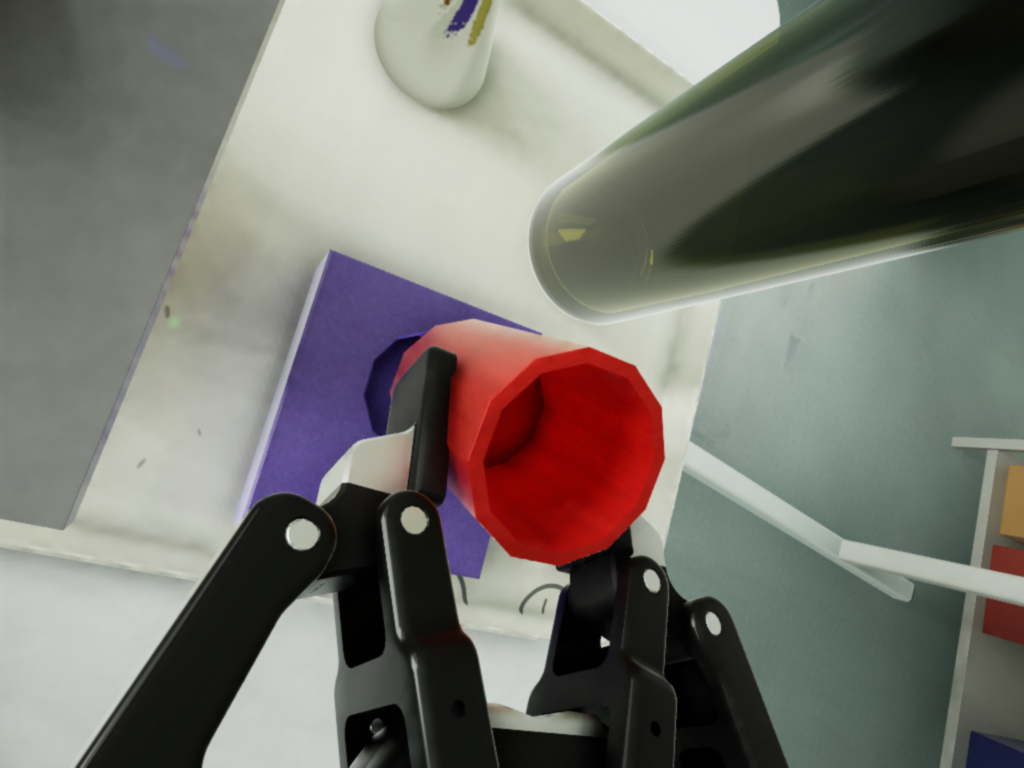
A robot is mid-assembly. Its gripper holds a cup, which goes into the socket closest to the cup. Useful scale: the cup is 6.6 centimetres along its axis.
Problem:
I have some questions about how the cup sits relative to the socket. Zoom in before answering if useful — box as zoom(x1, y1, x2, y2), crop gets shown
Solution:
zoom(310, 190, 720, 600)
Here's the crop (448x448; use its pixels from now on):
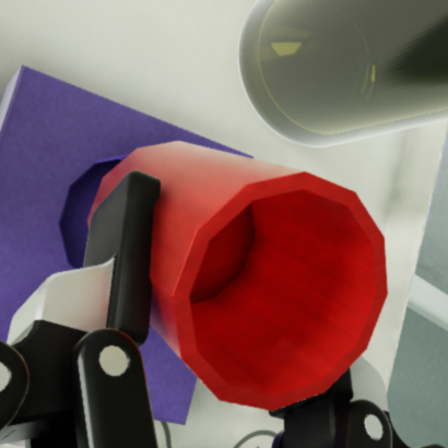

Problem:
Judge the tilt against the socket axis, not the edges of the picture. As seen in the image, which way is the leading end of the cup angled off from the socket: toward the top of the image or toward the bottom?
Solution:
top

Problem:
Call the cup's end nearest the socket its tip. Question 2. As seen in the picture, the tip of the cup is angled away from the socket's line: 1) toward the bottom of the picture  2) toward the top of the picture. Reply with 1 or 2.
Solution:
2

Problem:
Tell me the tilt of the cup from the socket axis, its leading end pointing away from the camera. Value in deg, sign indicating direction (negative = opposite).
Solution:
3

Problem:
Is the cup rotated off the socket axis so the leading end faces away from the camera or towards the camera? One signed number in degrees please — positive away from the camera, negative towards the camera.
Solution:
3
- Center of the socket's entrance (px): (132, 225)
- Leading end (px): (169, 223)
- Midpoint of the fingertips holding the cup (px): (219, 221)
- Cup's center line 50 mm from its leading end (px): (250, 271)
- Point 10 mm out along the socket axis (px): (142, 225)
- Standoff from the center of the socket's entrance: 31 mm
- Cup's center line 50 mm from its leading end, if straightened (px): (261, 218)
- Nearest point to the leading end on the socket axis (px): (168, 223)
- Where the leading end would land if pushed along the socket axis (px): (132, 225)
